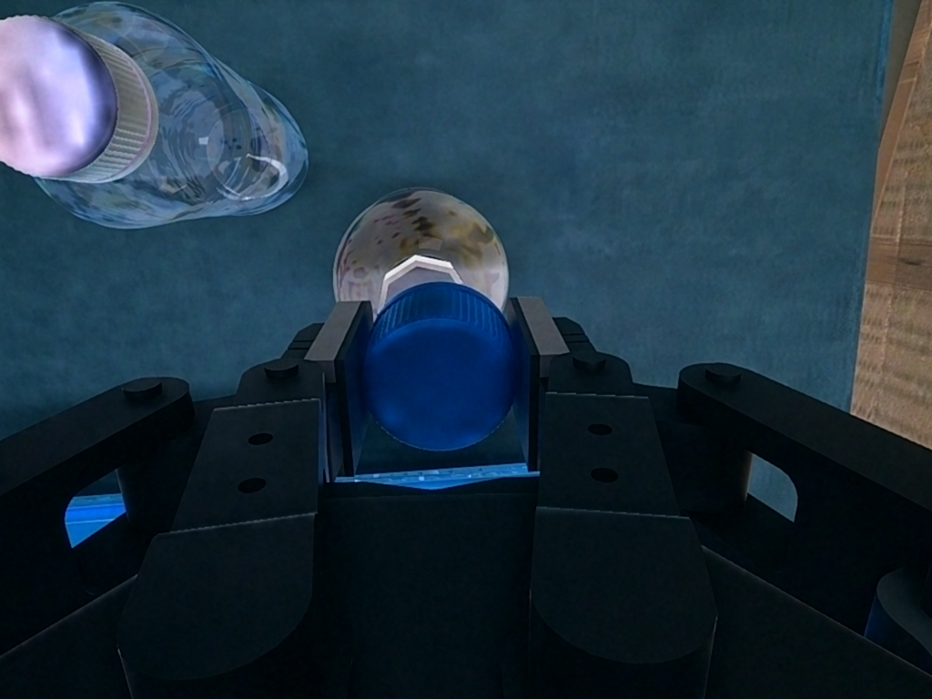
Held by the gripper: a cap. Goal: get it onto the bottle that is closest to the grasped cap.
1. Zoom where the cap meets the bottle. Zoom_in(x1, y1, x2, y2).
zoom_in(330, 190, 570, 430)
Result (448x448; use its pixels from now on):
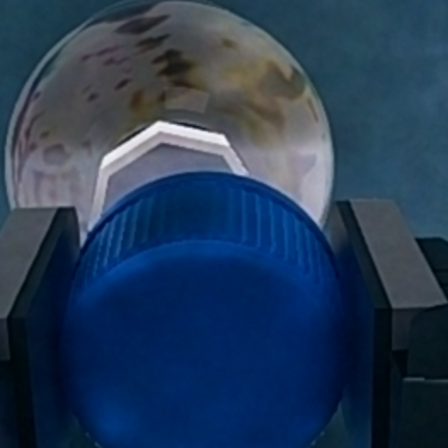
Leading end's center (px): (206,296)
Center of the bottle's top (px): (177,221)
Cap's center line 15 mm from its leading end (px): (204,358)
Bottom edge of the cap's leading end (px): (208,411)
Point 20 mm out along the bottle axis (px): (179,249)
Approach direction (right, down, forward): [-0.08, -0.23, 0.97]
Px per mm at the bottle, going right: 7.3
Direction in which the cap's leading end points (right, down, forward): [-0.02, -0.43, 0.90]
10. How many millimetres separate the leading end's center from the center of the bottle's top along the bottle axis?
Hard to tell when looking along the axis: roughly 19 to 37 mm. A side view would help.
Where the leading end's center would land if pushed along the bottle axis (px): (198,246)
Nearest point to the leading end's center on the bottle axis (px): (181,266)
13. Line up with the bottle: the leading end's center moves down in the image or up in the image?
Up
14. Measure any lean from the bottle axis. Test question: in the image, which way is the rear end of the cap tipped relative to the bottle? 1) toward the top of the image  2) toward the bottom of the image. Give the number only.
2
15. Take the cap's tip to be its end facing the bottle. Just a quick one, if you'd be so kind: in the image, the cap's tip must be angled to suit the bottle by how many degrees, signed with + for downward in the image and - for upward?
+12°
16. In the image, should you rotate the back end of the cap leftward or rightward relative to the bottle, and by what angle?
Rightward, 3°
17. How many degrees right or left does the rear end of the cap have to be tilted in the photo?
3° right.
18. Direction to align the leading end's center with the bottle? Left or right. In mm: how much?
Left, 2.8 mm
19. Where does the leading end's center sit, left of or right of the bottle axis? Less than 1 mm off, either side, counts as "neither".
Right
